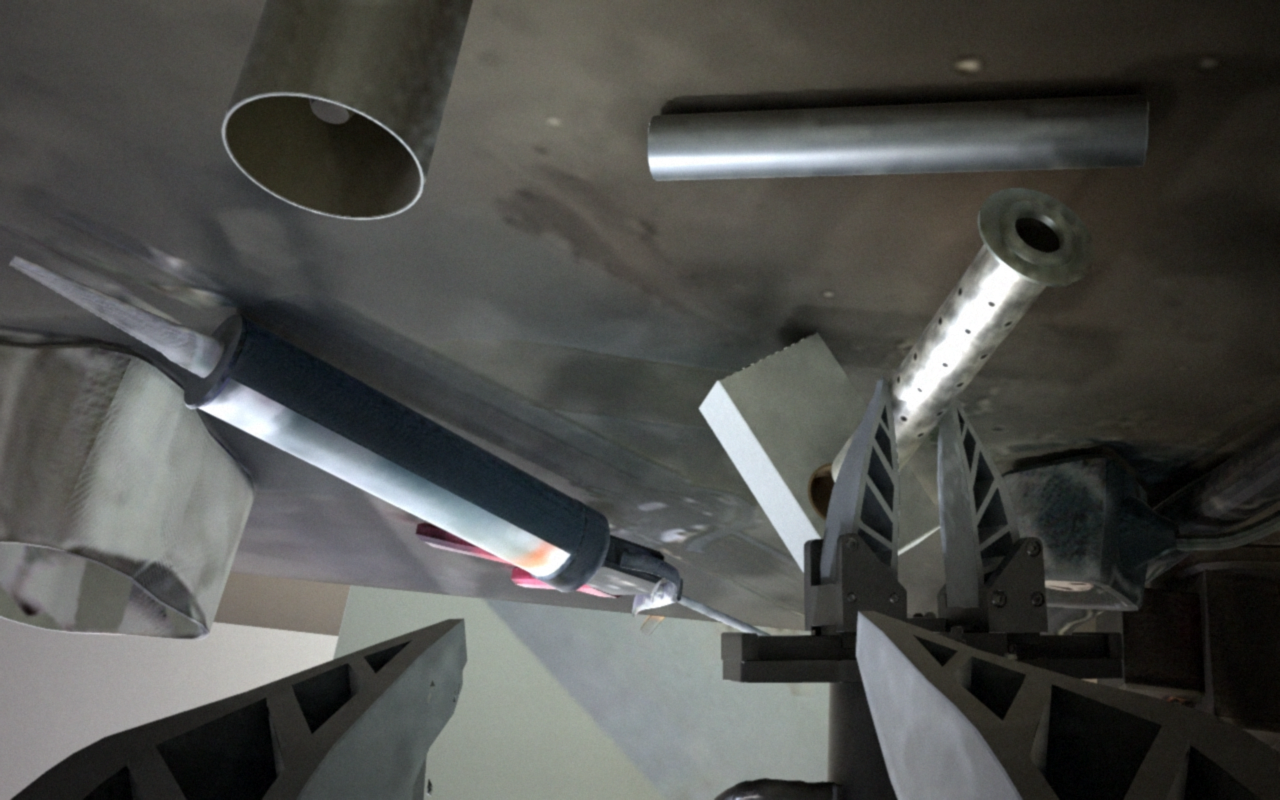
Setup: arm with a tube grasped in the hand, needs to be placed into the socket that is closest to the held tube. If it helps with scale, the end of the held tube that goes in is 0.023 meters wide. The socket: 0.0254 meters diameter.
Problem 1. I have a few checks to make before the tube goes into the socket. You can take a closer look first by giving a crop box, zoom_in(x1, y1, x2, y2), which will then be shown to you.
zoom_in(790, 370, 980, 560)
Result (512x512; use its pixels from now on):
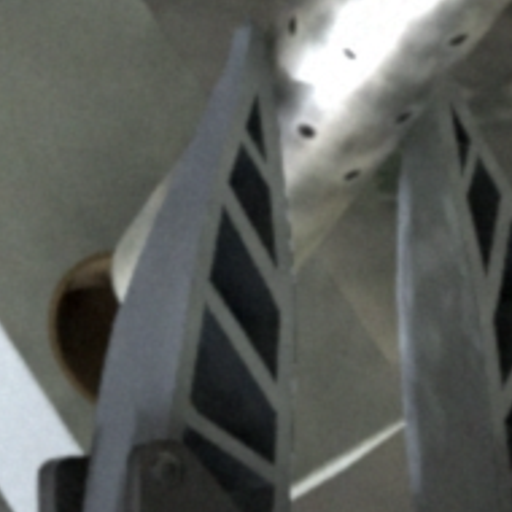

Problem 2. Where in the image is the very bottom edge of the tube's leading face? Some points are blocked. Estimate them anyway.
(195, 353)

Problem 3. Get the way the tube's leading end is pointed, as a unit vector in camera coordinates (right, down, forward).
[-0.22, 0.53, 0.82]

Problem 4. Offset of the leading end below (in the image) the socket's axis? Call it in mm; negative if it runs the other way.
0

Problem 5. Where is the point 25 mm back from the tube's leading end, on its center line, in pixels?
(248, 199)

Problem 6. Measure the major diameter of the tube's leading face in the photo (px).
158 px

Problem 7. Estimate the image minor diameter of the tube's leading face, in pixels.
124 px

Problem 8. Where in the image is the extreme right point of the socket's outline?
(211, 341)

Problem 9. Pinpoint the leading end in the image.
(185, 285)

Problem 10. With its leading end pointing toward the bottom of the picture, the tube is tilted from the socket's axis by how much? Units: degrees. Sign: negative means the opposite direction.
+8.4

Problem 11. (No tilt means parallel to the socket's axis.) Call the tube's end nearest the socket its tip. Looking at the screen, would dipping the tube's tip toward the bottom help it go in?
No

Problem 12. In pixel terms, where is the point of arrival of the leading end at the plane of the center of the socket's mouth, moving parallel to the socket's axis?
(133, 333)

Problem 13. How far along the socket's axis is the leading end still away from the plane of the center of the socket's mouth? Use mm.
21 mm

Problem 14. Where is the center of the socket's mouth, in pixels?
(133, 334)

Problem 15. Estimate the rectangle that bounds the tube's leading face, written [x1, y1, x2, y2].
[111, 218, 258, 353]
